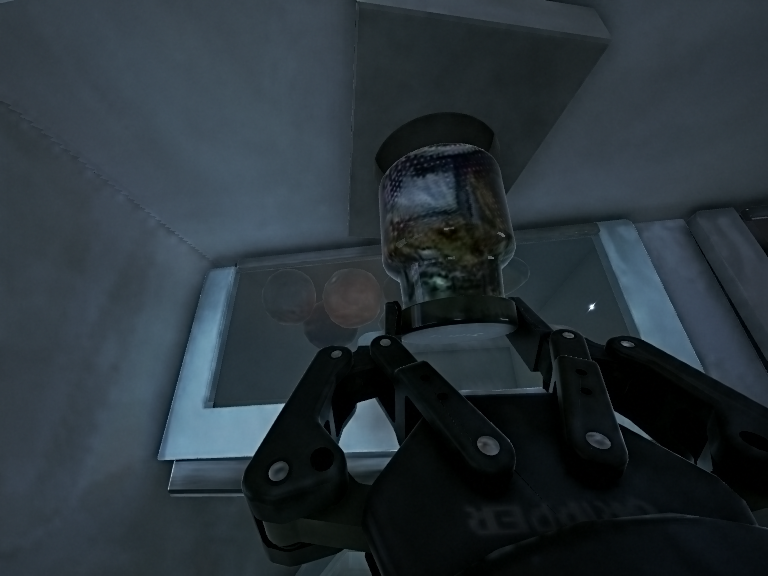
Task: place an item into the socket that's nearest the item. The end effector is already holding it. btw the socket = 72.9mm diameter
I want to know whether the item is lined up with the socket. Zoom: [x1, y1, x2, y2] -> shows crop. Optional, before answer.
[200, 50, 550, 400]
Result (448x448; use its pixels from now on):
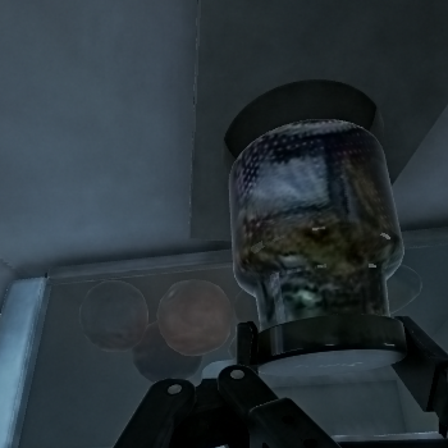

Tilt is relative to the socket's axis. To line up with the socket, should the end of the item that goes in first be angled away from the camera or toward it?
away

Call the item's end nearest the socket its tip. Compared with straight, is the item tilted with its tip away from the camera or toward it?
It's tilted with its tip toward the camera.

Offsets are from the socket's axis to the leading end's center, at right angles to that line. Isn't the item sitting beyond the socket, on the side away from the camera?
Yes

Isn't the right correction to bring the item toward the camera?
Yes
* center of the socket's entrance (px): (301, 154)
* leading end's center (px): (303, 171)
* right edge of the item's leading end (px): (379, 157)
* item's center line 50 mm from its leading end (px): (316, 270)
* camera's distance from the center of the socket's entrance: 19.7 cm
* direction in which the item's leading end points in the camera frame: [-0.05, -0.95, 0.32]
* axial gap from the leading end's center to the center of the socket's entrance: 5.8 mm
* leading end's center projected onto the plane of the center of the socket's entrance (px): (302, 162)
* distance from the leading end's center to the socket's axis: 5.2 mm
